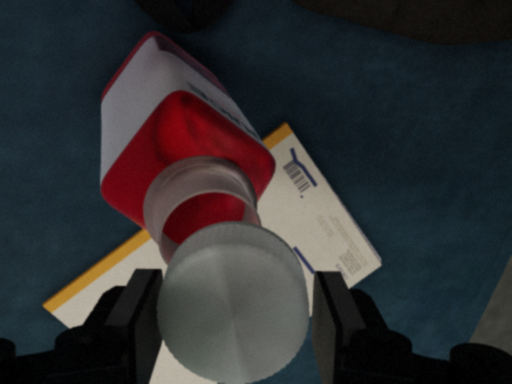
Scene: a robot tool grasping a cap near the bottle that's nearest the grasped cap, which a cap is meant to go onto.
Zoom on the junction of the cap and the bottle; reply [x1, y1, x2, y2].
[90, 134, 340, 384]
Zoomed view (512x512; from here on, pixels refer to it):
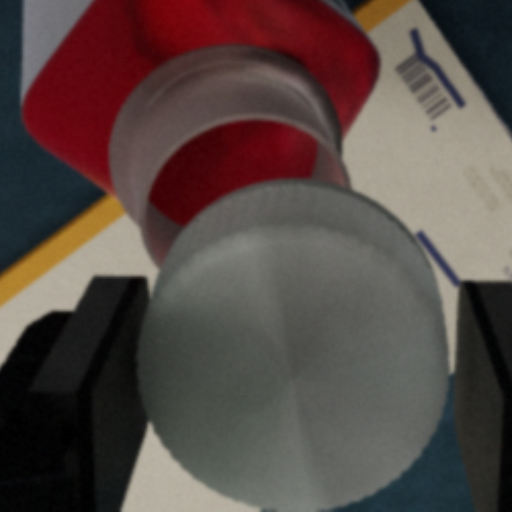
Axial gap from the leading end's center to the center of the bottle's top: 23.8 mm
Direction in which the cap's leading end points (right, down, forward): [-0.01, -0.25, 0.97]

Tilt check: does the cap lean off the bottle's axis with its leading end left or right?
Right
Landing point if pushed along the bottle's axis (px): (266, 229)
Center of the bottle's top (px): (248, 212)
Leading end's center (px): (298, 315)
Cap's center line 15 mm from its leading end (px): (295, 364)
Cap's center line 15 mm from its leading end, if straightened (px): (322, 381)

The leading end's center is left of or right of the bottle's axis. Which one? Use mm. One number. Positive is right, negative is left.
1.7

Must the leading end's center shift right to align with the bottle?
No

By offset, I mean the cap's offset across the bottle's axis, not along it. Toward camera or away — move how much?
4.2 mm toward the camera.

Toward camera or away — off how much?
4.2 mm away from the camera.
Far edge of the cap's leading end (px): (337, 441)

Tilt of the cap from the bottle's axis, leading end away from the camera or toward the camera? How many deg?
Away, 14.8°

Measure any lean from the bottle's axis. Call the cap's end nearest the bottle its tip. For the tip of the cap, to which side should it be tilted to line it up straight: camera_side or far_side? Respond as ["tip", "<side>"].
["tip", "camera_side"]
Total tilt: 17.8°
